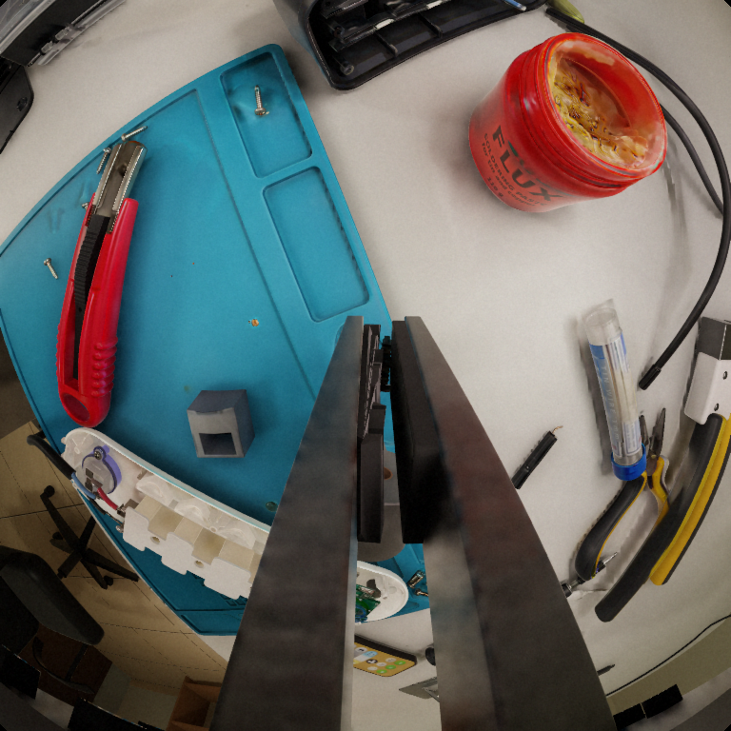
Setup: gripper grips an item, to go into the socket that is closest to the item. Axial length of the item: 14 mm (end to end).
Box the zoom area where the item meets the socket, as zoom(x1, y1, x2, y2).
zoom(270, 310, 480, 520)
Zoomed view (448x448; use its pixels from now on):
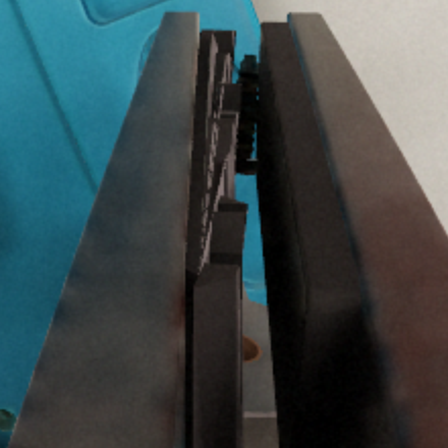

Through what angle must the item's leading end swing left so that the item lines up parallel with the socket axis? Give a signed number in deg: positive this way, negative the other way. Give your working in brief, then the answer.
Leading end at (239, 174)
10 mm back along its center line: (249, 87)
If it were straight, that would be at (259, 91)
The difference has a component of 10.8 px left
At about 8.91 px/mm, that's 10.8 / 8.91 = 1.2 mm
Its rear end leans asin(1.2 / 10) = 7° that way, so its leading end points right
So: 7

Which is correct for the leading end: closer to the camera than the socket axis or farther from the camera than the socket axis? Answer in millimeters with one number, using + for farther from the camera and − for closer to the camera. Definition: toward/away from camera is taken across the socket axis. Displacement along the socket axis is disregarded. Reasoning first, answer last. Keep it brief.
Leading end at (239, 174), socket at (231, 346)
Gap along the axis ≈ 20.6 mm
Pushed straight in, it lands at (203, 325)
Its miss has a component of 13.4 px farther from the camera
Scale that way ≈ 4.22 px/mm
Offset = 13.4 / 4.22 = 3.2 mm
So: 3.2

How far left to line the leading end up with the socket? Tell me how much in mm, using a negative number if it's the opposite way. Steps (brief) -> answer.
Leading end at (239, 174), socket at (231, 346)
Gap along the axis ≈ 20.6 mm
Pushed straight in, it lands at (203, 325)
Its miss has a component of 32.3 px left
Scale that way ≈ 8.16 px/mm
Offset = 32.3 / 8.16 = 4.0 mm
So: -4.0

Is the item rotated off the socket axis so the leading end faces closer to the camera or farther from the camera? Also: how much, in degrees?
13 degrees closer

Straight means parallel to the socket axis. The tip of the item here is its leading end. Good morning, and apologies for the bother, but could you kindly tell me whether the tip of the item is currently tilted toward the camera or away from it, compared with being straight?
Toward

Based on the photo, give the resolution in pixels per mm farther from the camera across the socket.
4.3

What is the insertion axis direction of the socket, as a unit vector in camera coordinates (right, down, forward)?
[-0.20, 0.94, 0.27]

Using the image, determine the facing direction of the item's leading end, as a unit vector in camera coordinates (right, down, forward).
[-0.11, 0.99, 0.03]

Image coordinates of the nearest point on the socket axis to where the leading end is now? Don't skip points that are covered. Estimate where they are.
(271, 191)
